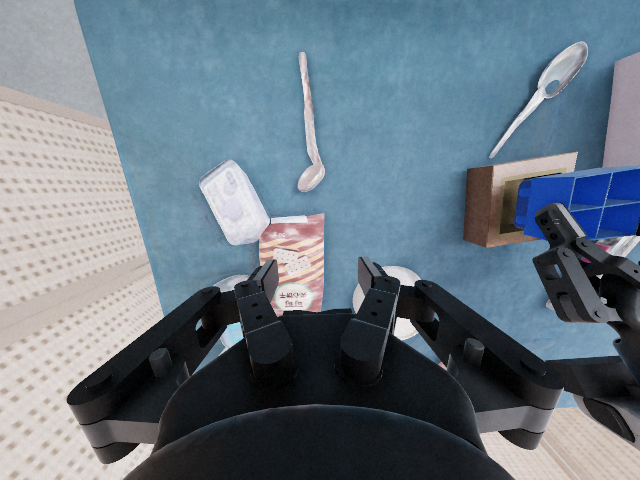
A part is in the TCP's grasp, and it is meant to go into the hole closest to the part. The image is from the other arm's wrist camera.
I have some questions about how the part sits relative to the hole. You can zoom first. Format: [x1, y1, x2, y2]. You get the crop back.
[420, 130, 640, 350]
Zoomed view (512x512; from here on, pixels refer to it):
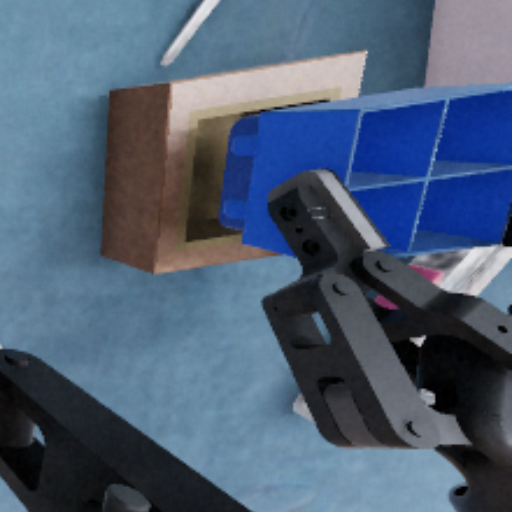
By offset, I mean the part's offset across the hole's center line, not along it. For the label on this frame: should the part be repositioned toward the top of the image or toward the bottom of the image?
Bottom
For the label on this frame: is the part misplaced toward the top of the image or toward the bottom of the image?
Top
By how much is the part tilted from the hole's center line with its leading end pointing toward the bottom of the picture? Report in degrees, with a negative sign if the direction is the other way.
-1
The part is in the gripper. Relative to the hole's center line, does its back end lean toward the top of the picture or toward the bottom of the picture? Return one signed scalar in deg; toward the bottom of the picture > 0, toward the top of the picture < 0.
1
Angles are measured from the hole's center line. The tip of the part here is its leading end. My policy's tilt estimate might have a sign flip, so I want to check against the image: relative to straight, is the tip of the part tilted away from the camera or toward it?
The tip is tilted away from the camera.
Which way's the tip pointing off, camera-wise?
Away from the camera.
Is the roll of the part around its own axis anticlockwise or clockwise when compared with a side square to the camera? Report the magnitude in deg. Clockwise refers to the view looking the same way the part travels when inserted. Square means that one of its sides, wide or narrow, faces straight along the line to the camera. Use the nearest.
14° anticlockwise
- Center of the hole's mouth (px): (254, 173)
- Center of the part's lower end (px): (284, 167)
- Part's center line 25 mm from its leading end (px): (343, 172)
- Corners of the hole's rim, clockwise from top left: (198, 119), (329, 98), (306, 224), (184, 242)
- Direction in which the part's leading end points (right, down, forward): [0.06, -0.29, 0.96]
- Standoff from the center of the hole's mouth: 12.9 mm
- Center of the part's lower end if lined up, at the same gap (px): (281, 175)
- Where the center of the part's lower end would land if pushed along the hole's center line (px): (256, 165)
